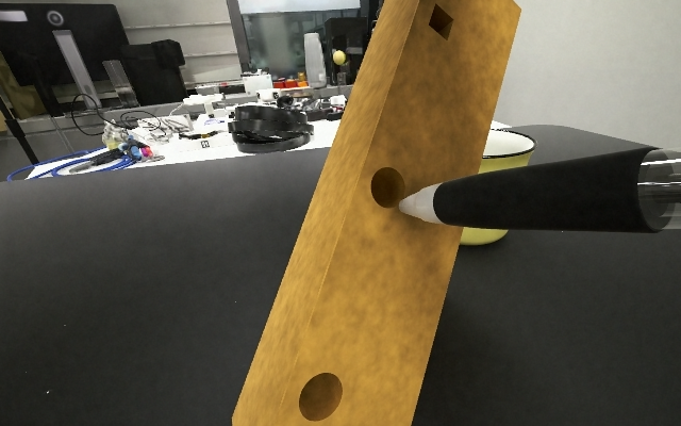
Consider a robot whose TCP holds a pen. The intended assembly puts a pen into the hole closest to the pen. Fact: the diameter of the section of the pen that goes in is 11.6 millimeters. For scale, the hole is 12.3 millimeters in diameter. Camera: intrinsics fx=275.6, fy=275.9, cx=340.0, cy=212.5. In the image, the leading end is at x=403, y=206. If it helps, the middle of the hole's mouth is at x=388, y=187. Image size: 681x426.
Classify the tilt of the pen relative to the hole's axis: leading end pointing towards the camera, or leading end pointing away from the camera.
away

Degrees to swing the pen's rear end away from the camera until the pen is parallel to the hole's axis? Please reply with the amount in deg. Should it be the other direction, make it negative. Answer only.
2

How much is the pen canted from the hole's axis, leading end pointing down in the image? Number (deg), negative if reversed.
1

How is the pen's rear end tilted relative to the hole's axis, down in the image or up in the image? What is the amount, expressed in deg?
up, 1 degree

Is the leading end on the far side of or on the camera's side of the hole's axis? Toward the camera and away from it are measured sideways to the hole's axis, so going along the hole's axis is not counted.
far side
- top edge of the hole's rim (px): x=386, y=167
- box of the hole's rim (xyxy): [370, 167, 405, 208]
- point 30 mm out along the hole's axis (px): x=474, y=173
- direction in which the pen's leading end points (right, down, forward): [-0.39, 0.02, 0.92]
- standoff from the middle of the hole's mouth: 0.8 mm
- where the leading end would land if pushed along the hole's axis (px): x=401, y=206
